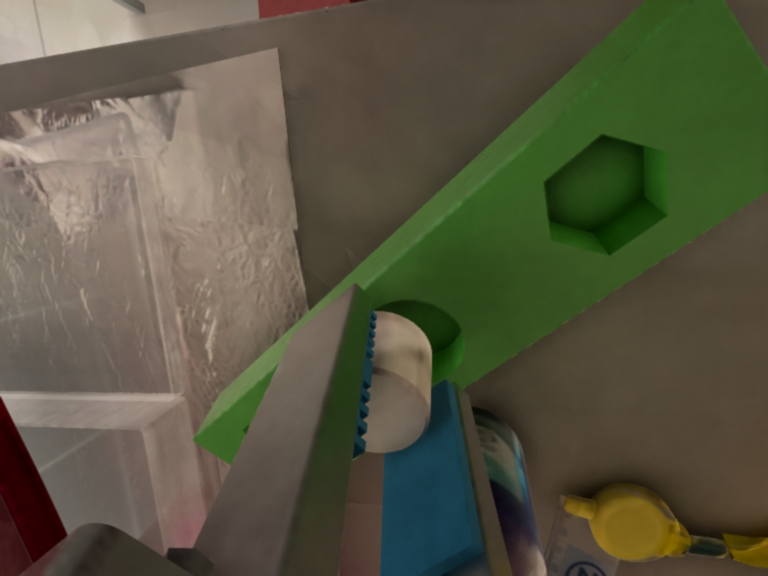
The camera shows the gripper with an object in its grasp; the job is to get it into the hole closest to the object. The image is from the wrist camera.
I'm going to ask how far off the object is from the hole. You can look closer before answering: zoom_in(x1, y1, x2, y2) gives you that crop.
zoom_in(280, 180, 580, 480)
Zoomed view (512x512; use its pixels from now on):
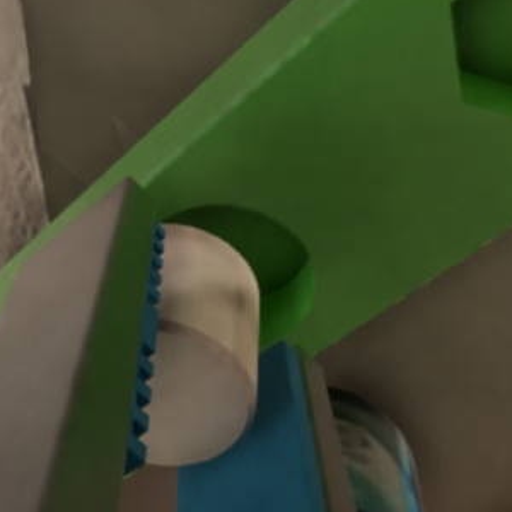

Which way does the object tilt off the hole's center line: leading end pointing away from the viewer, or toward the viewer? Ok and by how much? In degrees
0°

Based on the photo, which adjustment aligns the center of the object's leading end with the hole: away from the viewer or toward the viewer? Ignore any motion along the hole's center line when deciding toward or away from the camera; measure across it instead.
away

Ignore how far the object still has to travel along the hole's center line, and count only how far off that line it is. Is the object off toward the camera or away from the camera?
toward the camera

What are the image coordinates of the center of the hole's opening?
(225, 280)

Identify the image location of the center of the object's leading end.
(175, 294)

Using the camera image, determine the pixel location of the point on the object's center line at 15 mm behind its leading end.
(163, 359)

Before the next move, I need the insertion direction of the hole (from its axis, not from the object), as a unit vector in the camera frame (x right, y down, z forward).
[0.11, -0.50, 0.86]

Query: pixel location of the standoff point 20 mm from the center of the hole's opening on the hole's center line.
(217, 363)

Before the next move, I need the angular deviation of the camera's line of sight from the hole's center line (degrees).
37

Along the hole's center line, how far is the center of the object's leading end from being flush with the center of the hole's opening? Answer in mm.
8.4 mm

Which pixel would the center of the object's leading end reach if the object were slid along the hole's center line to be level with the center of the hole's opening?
(181, 263)

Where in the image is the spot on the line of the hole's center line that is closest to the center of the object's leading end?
(222, 312)

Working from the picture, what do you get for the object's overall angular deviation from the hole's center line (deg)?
0
